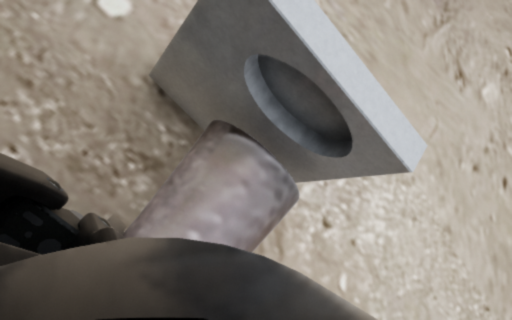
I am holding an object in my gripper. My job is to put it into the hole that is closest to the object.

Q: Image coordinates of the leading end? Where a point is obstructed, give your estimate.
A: [254, 161]

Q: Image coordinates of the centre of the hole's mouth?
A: [295, 110]

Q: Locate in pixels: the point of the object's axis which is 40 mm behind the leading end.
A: [202, 226]

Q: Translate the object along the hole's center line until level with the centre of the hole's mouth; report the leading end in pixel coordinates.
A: [272, 139]

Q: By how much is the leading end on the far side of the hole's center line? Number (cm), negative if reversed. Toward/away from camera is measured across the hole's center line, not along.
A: 3.37

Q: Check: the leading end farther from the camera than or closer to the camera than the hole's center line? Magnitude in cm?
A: Farther, 3.37 cm

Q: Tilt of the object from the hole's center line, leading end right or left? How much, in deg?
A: Right, 1°

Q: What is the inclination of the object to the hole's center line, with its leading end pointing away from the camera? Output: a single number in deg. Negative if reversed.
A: -1

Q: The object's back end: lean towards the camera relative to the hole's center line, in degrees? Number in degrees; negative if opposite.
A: -1
